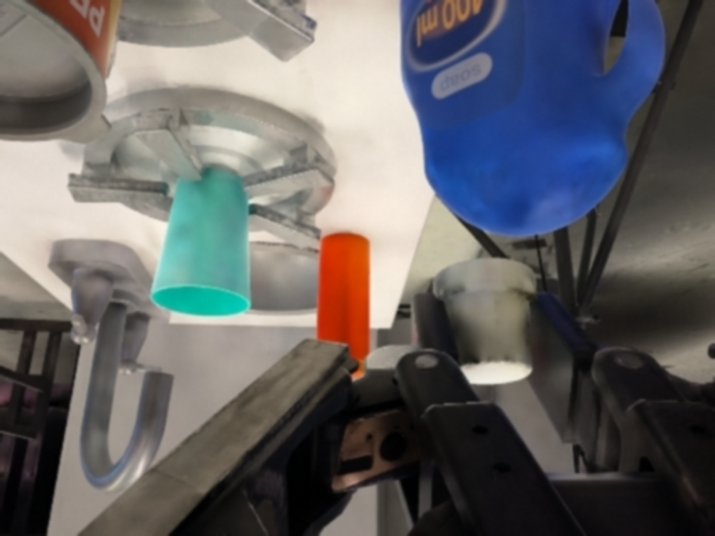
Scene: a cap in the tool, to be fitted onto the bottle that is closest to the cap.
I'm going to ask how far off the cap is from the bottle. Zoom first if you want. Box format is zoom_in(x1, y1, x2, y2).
zoom_in(330, 200, 580, 450)
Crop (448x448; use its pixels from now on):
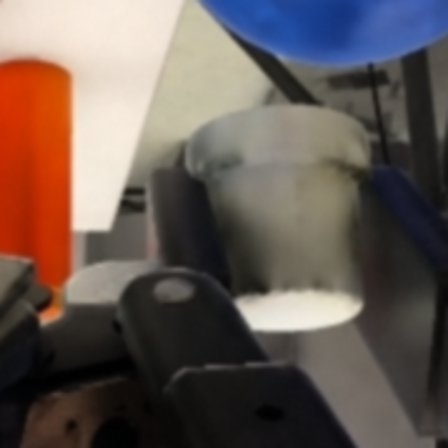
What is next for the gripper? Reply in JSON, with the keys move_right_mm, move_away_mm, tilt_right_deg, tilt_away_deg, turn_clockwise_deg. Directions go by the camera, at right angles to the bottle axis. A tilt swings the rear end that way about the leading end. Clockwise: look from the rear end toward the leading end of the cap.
{"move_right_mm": 14.4, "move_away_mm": 5.9, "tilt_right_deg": -1, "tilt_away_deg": 4, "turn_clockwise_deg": 0}
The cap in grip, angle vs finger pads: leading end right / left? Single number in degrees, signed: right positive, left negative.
1
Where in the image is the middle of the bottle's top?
(369, 49)
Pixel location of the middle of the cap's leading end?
(275, 142)
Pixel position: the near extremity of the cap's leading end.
(267, 103)
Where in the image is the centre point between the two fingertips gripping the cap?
(270, 231)
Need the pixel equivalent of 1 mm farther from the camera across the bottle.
2.8
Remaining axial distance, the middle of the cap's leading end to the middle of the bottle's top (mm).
15.9 mm
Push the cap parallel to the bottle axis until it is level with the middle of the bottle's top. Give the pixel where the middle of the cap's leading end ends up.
(268, 42)
